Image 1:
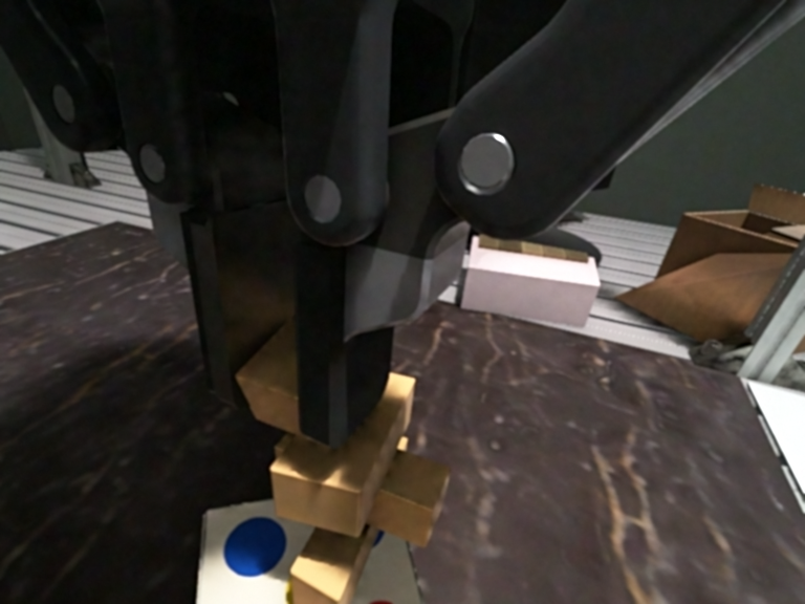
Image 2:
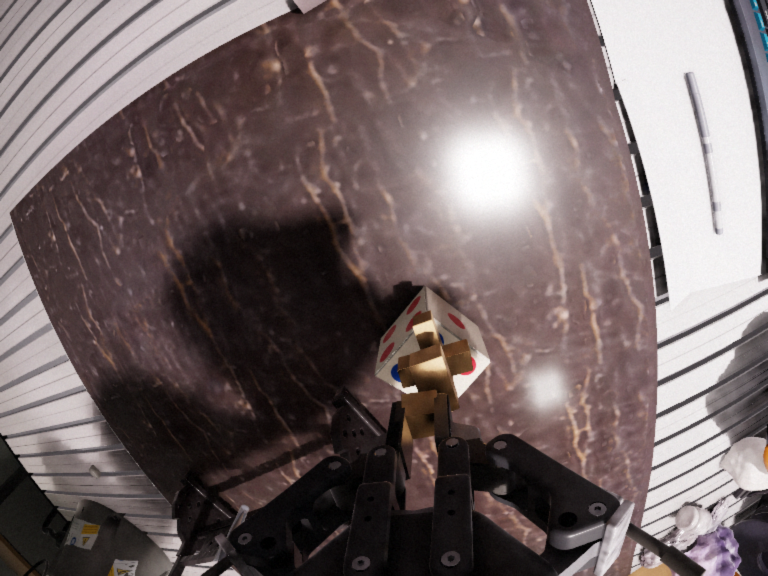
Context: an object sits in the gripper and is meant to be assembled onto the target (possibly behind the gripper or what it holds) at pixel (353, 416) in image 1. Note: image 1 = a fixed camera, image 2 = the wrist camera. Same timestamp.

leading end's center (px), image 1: [318, 393]
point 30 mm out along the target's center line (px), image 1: [357, 298]
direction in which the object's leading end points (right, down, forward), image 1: [0.04, 0.74, 0.67]
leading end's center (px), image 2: [422, 403]
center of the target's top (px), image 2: [435, 390]
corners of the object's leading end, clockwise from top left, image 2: [401, 394], [435, 387], [443, 411], [411, 417]
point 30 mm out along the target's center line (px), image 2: [438, 426]
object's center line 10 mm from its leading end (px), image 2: [423, 418]
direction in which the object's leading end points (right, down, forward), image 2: [0.03, -0.55, 0.83]
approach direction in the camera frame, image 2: [0.07, -0.32, 0.94]
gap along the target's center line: 5.7 mm
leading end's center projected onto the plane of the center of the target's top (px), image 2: [422, 396]
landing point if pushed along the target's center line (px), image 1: [318, 412]

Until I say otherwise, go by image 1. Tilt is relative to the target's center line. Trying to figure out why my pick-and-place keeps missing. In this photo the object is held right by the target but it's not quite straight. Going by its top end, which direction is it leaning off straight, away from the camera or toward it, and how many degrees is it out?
Toward the camera, 12°

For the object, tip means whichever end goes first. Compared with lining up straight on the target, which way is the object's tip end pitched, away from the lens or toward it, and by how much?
Away from the lens, 12°

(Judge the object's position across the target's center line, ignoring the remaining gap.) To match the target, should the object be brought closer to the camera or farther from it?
Closer

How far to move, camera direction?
1.5 mm toward the camera.

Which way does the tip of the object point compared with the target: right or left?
Right

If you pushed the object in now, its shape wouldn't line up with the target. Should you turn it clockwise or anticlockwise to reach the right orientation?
Turn it anticlockwise.

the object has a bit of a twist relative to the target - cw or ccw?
cw

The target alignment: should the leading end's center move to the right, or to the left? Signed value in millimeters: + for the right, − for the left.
7.6
